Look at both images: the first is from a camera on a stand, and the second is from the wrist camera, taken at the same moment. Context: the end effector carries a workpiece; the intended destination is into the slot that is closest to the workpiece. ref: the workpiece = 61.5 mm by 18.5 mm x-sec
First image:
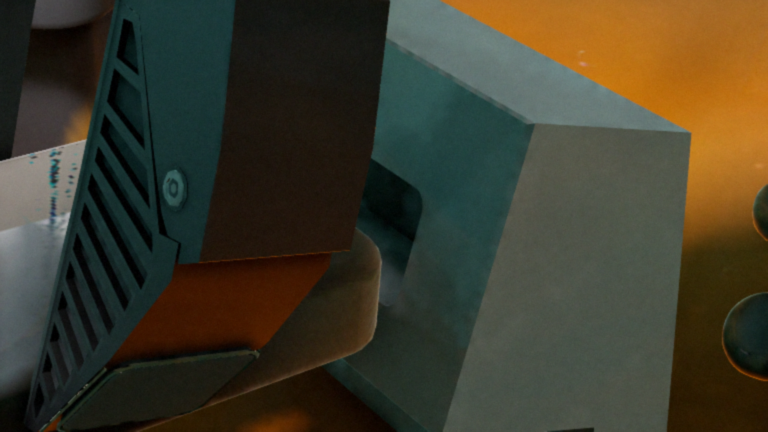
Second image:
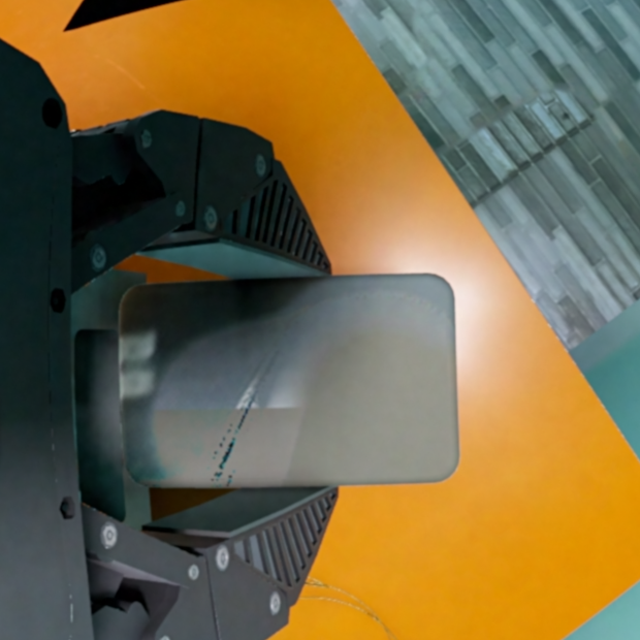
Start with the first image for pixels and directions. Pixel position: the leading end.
(293, 218)
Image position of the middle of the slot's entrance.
(310, 182)
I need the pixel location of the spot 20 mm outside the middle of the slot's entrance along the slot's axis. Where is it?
(220, 180)
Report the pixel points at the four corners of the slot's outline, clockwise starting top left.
(236, 67), (426, 195), (393, 312), (211, 171)
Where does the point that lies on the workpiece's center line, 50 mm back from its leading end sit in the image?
(37, 296)
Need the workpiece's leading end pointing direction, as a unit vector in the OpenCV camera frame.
[0.80, -0.25, 0.55]
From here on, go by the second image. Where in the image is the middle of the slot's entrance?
(99, 431)
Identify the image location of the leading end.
(128, 385)
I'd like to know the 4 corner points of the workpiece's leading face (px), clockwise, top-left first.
(116, 295), (139, 300), (144, 469), (122, 477)
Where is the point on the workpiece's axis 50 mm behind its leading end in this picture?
(276, 382)
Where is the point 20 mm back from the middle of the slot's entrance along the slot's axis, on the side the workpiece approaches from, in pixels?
(143, 436)
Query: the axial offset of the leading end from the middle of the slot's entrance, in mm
13.4 mm
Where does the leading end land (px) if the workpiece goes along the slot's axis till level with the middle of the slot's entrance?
(99, 383)
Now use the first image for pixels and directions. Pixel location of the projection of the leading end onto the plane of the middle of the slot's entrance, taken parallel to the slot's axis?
(353, 219)
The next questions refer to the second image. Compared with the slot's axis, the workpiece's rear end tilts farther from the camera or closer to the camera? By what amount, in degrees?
Farther, 15 degrees
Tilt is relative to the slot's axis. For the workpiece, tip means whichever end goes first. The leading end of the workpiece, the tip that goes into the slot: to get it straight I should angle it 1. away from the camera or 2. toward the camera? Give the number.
1
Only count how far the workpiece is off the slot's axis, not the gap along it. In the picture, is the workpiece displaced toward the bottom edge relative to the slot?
No
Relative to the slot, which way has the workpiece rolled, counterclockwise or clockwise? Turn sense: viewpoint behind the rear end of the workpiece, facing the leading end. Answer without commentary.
Clockwise
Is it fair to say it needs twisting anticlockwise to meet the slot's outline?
Yes
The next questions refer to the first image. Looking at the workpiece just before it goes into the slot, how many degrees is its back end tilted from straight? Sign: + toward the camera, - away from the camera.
-3°
